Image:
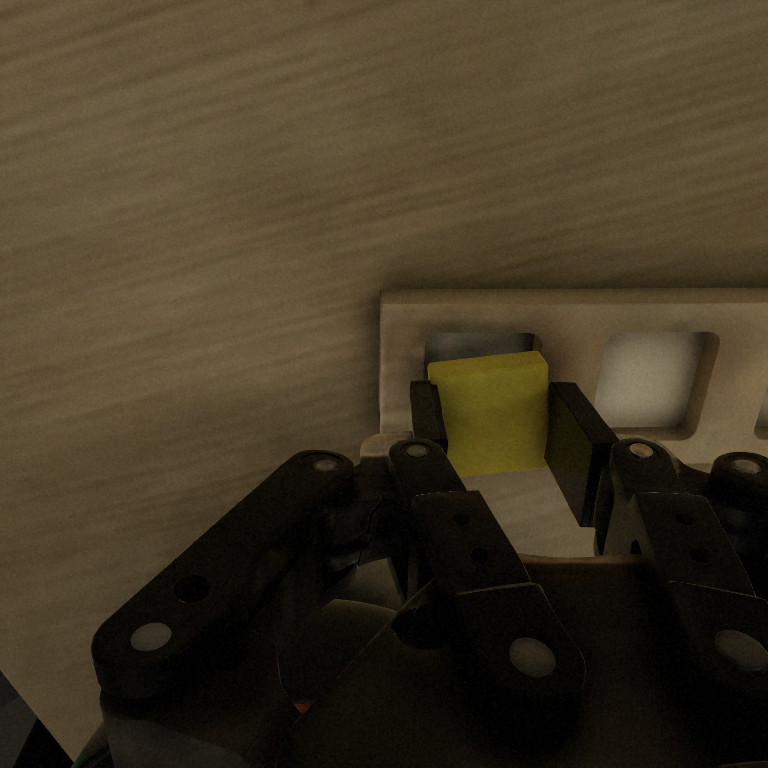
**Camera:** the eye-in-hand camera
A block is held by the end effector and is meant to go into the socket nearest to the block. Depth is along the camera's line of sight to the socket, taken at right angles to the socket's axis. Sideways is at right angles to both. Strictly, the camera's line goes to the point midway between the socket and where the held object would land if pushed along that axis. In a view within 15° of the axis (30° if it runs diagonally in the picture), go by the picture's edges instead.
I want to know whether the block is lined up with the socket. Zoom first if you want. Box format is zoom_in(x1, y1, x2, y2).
zoom_in(380, 290, 580, 490)
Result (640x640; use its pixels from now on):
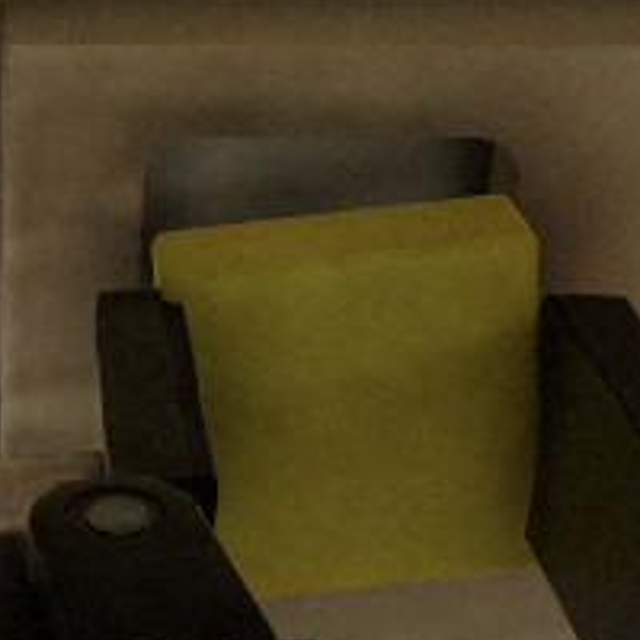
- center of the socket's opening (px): (319, 321)
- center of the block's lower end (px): (338, 374)
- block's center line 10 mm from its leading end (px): (357, 425)
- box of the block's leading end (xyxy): [149, 188, 515, 547]
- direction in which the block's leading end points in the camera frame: [-0.02, -0.39, 0.92]
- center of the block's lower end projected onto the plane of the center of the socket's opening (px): (319, 324)
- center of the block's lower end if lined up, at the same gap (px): (337, 371)
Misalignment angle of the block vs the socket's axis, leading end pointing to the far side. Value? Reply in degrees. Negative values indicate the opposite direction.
4
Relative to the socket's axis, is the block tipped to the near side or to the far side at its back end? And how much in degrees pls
4° to the near side
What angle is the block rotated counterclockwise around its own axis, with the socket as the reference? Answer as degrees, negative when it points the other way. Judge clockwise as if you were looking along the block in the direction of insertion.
7
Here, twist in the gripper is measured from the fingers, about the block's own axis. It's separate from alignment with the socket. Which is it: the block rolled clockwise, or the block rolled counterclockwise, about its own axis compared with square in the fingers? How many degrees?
7° counterclockwise
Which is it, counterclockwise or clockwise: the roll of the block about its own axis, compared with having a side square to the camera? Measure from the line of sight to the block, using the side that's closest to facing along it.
clockwise
